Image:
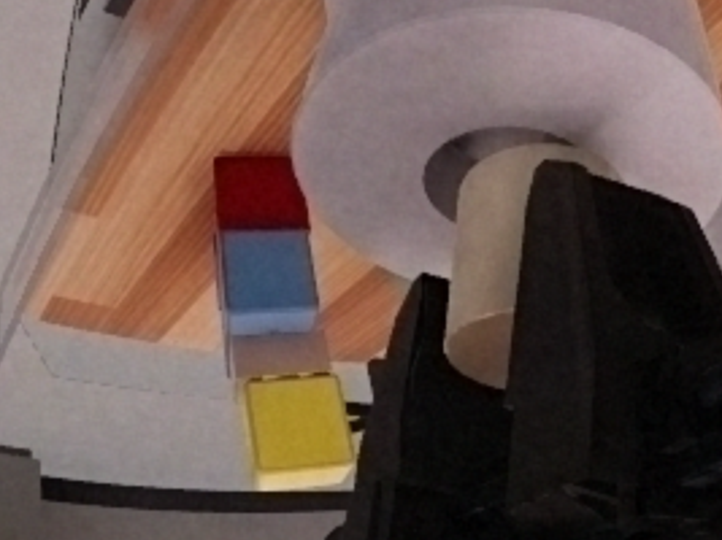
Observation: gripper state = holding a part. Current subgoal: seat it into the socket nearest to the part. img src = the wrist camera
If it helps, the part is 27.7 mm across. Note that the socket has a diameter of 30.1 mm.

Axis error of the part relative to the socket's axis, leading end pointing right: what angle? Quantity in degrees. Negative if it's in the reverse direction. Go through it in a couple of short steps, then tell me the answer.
Leading end at (542, 197)
10 mm back along its center line: (542, 246)
If it were straight, that would be at (541, 246)
The difference has a component of 0.8 px right
At about 6.39 px/mm, that's 0.8 / 6.39 = 0.1 mm
Its back end leans asin(0.1 / 10) = 1° that way, so its leading end points left
So: -1
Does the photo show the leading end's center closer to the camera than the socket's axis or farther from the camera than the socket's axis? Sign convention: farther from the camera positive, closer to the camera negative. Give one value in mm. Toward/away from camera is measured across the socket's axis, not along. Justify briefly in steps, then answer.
Leading end at (542, 197), socket at (510, 186)
Gap along the axis ≈ 4.2 mm
Pushed straight in, it lands at (542, 178)
Its miss has a component of 8.9 px closer to the camera
Scale that way ≈ 3.72 px/mm
Offset = 8.9 / 3.72 = 2.4 mm
So: -2.4
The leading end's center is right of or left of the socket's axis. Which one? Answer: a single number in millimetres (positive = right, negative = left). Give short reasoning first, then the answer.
Leading end at (542, 197), socket at (510, 186)
Gap along the axis ≈ 4.2 mm
Pushed straight in, it lands at (542, 178)
Its miss has a component of 32.5 px right
Scale that way ≈ 5.87 px/mm
Offset = 32.5 / 5.87 = 5.5 mm
So: 5.5
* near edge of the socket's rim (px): (510, 126)
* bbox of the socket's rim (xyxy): [423, 126, 597, 237]
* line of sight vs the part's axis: 51°
